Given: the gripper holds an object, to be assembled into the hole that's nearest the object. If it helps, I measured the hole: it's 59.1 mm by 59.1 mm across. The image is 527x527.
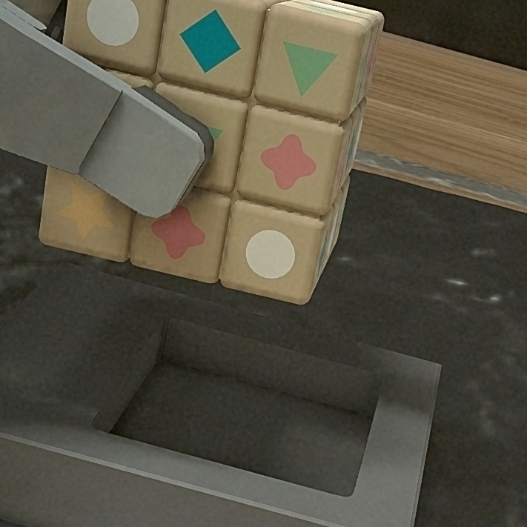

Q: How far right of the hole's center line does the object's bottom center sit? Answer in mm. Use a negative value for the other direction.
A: -17.7

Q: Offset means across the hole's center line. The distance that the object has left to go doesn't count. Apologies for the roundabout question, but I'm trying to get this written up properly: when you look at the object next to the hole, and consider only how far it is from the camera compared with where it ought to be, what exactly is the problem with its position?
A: It's too far from the camera

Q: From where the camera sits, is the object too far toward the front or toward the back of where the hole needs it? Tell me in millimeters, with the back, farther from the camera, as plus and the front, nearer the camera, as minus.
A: +3.1 mm

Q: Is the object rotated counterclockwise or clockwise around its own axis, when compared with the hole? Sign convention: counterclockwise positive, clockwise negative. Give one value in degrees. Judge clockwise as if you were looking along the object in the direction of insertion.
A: 1

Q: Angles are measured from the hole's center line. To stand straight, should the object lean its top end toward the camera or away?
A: toward
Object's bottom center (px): [201, 245]
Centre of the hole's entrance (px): [250, 399]
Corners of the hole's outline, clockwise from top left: [165, 315], [384, 375], [351, 499], [87, 427]
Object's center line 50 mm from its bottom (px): [240, 17]
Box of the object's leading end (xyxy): [35, 193, 335, 309]
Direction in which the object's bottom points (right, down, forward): [-0.22, 0.91, 0.34]
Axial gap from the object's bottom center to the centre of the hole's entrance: 34.9 mm
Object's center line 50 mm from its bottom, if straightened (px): [240, 23]
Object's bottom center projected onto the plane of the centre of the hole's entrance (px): [177, 378]
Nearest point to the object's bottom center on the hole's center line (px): [278, 267]
